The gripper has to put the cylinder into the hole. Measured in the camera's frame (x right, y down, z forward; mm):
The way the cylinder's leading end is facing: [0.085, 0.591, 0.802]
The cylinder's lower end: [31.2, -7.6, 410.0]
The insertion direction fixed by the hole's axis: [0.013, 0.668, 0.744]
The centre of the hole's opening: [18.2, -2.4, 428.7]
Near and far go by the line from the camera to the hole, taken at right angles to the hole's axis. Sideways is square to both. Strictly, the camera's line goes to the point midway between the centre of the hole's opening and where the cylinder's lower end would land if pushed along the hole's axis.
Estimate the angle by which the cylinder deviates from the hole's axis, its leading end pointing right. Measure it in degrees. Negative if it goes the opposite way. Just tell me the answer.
4
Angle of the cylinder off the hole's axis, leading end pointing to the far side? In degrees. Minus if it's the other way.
6
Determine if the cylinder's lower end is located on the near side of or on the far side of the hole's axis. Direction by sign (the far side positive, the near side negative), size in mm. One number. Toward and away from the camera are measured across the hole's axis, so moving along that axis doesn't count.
-8
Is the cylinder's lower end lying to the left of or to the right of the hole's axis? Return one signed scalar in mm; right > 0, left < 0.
14
